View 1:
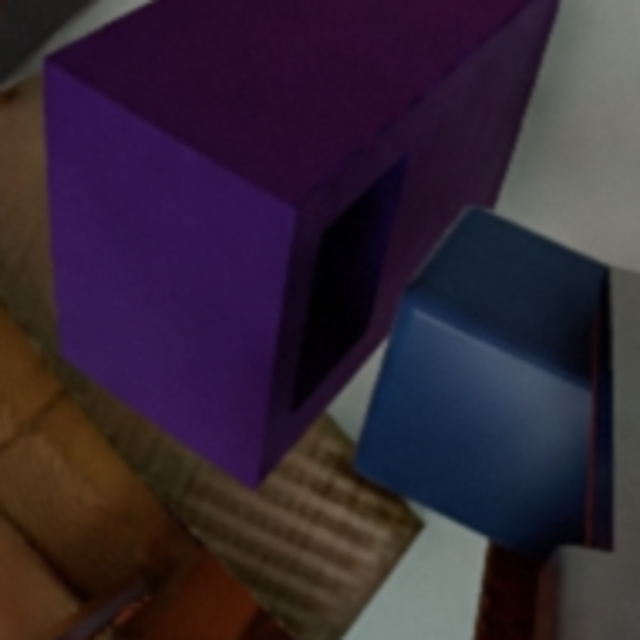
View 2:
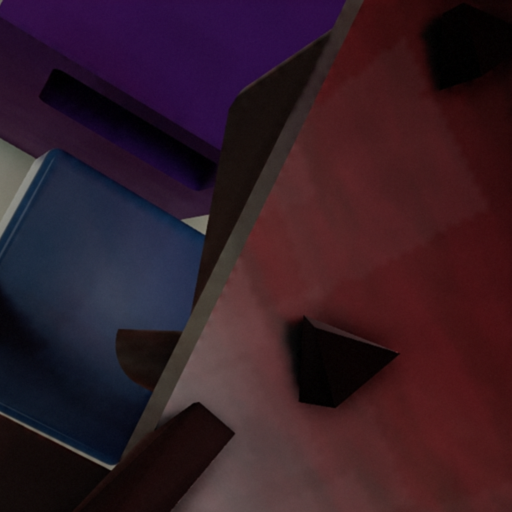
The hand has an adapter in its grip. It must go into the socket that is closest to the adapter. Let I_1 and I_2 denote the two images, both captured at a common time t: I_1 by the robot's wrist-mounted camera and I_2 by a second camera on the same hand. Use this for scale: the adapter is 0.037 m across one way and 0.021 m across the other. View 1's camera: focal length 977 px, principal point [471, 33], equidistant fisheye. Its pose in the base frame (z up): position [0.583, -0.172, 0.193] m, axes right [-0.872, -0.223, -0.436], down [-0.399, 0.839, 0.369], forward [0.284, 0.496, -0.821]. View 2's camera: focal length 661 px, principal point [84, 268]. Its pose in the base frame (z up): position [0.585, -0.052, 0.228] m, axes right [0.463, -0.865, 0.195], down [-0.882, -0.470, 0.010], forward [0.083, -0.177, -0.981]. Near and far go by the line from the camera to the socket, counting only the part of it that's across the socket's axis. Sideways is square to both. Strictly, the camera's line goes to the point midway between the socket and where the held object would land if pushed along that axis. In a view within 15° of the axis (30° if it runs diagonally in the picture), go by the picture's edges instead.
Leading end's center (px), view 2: [135, 196]
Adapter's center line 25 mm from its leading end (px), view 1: [572, 420]
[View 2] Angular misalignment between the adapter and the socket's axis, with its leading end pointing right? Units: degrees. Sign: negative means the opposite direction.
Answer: 1
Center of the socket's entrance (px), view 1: [347, 289]
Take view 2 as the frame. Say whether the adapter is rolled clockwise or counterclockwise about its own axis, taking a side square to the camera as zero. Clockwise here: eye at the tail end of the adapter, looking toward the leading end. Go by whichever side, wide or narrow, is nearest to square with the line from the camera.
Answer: Clockwise
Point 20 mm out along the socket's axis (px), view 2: [85, 227]
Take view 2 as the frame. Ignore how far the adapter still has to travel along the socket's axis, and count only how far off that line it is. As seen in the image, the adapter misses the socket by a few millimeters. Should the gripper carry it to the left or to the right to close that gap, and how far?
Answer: To the left, 5.6 mm
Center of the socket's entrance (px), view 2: [133, 136]
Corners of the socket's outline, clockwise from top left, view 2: [54, 66], [241, 178], [196, 191], [37, 98]
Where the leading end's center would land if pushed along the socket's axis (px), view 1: [325, 295]
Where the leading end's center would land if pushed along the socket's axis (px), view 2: [163, 141]
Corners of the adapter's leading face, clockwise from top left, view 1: [460, 197], [403, 375], [341, 462], [392, 284]
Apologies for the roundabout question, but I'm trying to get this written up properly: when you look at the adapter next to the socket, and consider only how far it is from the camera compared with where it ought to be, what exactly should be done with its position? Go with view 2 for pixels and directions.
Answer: Move it farther from the camera
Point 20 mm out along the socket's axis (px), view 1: [470, 356]
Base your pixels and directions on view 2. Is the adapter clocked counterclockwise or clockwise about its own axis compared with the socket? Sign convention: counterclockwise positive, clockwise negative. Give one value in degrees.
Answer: -2
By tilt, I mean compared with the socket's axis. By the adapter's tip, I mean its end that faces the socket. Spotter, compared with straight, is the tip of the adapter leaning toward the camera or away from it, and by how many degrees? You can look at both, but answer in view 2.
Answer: Toward the camera, 3°
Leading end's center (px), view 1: [398, 336]
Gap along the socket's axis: 11.5 mm
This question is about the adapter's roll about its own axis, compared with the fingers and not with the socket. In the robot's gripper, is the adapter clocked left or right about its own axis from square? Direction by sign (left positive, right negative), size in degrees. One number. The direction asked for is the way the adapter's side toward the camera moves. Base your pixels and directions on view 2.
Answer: -2
